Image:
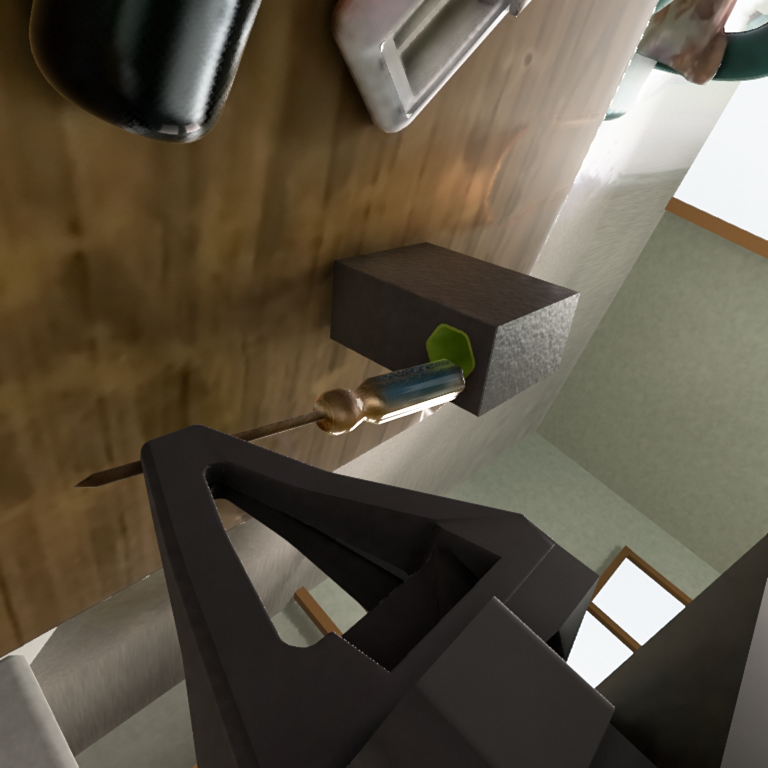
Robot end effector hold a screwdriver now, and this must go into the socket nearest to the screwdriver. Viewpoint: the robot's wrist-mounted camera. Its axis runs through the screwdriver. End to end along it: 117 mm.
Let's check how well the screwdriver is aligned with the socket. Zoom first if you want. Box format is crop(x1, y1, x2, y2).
crop(340, 260, 540, 460)
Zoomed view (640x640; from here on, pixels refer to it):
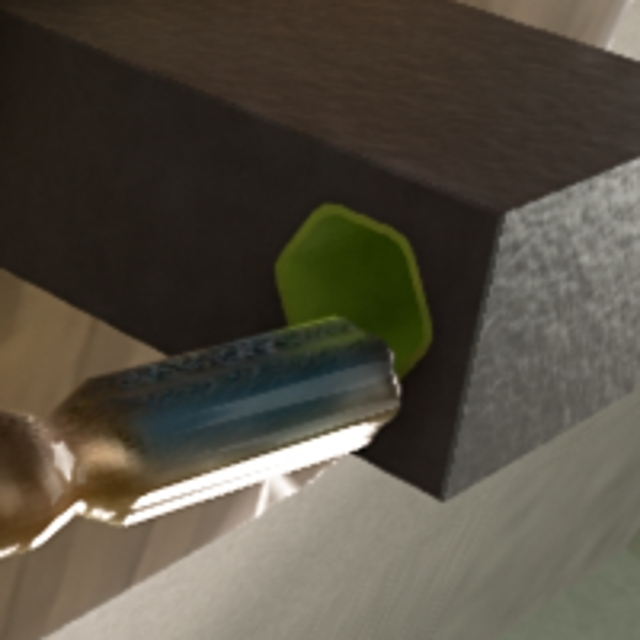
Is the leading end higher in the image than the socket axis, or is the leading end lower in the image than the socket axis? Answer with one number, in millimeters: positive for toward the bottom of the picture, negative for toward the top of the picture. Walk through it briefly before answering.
Leading end at [366, 375], socket at [351, 302]
Gap along the axis ≈ 2.0 mm
Pushed straight in, it lands at [377, 370]
Its miss has a component of 73.0 px toward the bottom of the picture
Scale that way ≈ 9.44 px/mm
Offset = 73.0 / 9.44 = 7.7 mm
Answer: 7.7
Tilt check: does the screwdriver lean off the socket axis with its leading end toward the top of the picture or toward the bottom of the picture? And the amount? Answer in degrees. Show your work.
Leading end at [366, 375]
30 mm back along its center line: [164, 434]
If it were straight, that would be at [173, 468]
The difference has a component of 34.8 px toward the top of the picture
At about 10.65 px/mm, that's 34.8 / 10.65 = 3.3 mm
Its tail end leans asin(3.3 / 30) = 6° that way, so its leading end points toward the bottom of the picture
Answer: Down, 6 deg
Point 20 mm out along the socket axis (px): [227, 355]
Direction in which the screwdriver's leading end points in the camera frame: [0.72, -0.19, 0.67]
